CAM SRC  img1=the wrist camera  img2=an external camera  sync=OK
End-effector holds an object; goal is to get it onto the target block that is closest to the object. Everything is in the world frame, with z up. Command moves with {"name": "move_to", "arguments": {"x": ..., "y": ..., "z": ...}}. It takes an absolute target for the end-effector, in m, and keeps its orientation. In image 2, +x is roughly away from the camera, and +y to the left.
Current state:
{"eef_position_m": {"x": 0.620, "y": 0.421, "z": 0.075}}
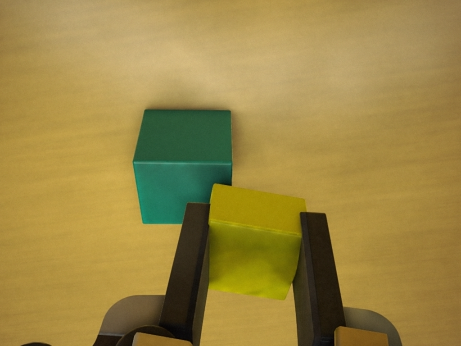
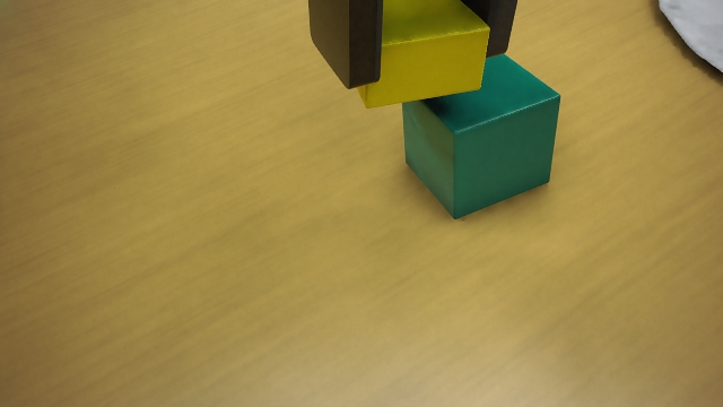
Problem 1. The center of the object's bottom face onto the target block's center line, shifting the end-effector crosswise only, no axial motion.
{"name": "move_to", "arguments": {"x": 0.628, "y": 0.403, "z": 0.075}}
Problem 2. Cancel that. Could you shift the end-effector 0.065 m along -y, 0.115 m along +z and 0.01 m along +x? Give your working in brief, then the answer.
Now at {"x": 0.620, "y": 0.421, "z": 0.075}
Move by {"x": 0.010, "y": -0.065, "z": 0.115}
x: 0.620 + 0.010 = 0.630
y: 0.421 - 0.065 = 0.356
z: 0.075 + 0.115 = 0.190
Final answer: {"name": "move_to", "arguments": {"x": 0.630, "y": 0.356, "z": 0.190}}
